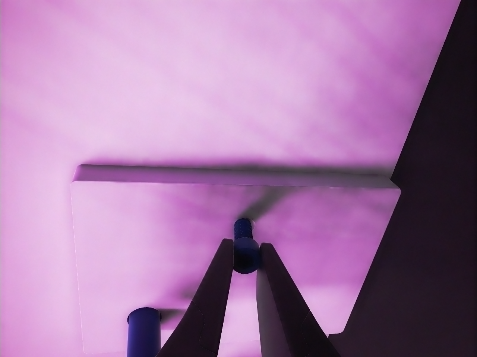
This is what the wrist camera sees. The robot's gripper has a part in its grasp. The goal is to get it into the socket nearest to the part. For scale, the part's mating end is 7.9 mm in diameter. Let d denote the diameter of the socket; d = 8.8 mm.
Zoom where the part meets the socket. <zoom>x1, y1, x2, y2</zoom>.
<zoom>190, 190, 290, 290</zoom>
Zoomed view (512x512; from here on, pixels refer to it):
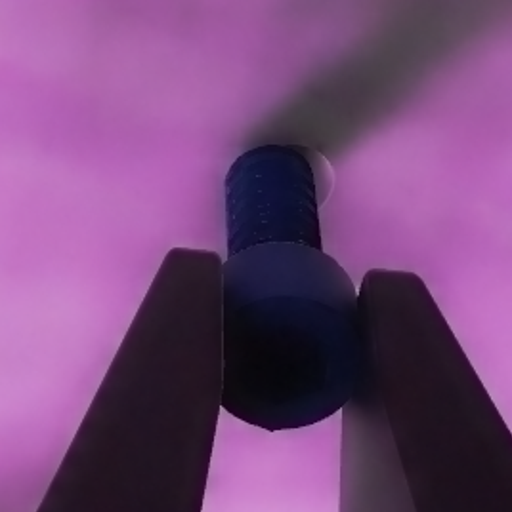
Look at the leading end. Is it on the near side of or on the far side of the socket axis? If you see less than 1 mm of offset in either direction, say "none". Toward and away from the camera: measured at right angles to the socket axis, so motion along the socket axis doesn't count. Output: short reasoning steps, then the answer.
Leading end at (269, 180), socket at (285, 185)
Gap along the axis ≈ 2.5 mm
Pushed straight in, it lands at (263, 163)
Its miss has a component of 28.0 px to the near side
Scale that way ≈ 8.61 px/mm
Offset = 28.0 / 8.61 = 3.3 mm
Answer: near side
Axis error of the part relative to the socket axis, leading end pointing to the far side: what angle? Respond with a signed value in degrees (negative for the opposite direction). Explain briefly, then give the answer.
Leading end at (269, 180)
20 mm back along its center line: (279, 306)
If it were straight, that would be at (321, 331)
The difference has a component of 33.6 px to the near side
At about 9.26 px/mm, that's 33.6 / 9.26 = 3.6 mm
Its rear end leans asin(3.6 / 20) = 10° that way, so its leading end points to the far side
Answer: 10
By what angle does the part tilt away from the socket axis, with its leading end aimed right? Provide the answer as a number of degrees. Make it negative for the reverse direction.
7
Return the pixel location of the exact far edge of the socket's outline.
(297, 220)
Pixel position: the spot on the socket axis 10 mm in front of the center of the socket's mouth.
(310, 255)
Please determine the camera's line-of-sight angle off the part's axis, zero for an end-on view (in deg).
30
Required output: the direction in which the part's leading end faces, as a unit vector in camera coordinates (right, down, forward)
[-0.03, -0.38, 0.92]
